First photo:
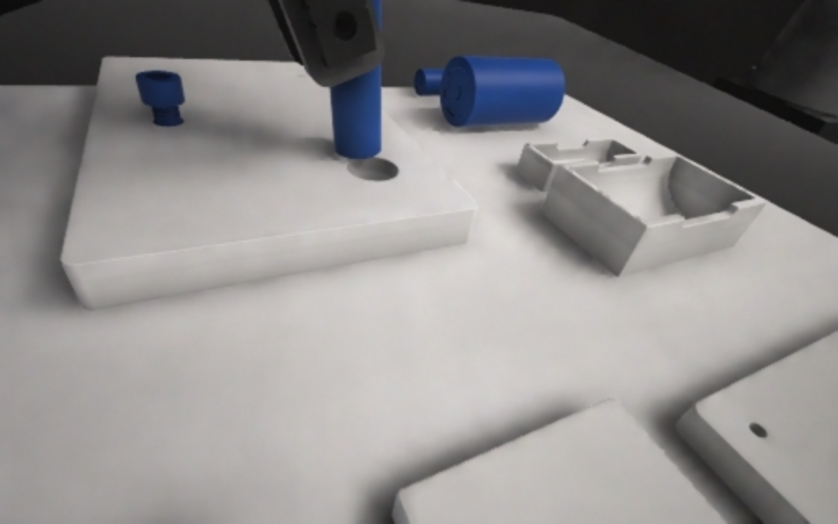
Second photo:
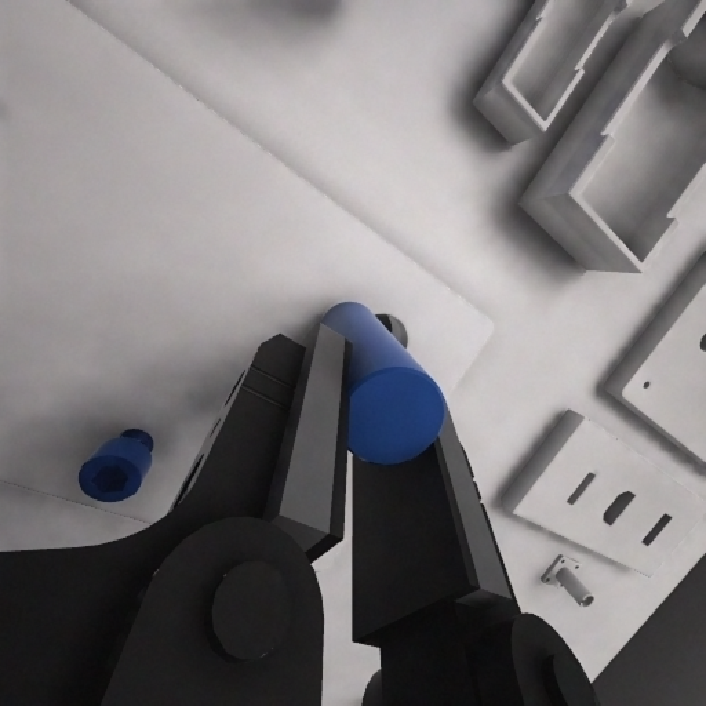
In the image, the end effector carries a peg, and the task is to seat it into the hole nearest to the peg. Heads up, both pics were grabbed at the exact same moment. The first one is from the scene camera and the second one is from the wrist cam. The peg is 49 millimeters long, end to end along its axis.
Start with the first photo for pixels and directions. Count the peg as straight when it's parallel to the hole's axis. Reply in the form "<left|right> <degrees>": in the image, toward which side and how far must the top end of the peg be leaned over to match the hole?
right 6
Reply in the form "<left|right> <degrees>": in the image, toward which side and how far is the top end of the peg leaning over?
left 6
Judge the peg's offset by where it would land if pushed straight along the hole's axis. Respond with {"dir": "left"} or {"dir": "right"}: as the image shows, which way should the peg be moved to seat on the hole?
{"dir": "right"}
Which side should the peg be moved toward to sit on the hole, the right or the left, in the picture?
right
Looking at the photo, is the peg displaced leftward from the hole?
Yes
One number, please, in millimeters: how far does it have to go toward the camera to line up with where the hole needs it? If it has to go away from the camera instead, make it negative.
+9.6 mm
